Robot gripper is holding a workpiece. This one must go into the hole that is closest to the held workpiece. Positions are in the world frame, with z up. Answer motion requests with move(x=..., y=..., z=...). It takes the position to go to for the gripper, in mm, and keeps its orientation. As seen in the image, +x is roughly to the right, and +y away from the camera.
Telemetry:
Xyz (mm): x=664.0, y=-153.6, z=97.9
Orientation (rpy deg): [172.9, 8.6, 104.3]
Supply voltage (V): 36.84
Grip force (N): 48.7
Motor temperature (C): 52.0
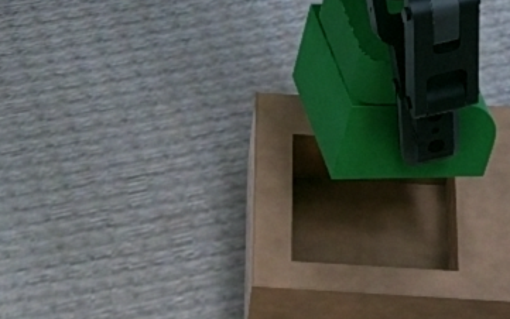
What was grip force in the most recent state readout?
48.7 N
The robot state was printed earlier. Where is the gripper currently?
x=664.0, y=-153.6, z=97.9
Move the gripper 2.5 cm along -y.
move(x=664.0, y=-178.6, z=97.9)
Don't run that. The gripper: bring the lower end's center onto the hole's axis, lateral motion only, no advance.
move(x=662.9, y=-163.3, z=97.9)
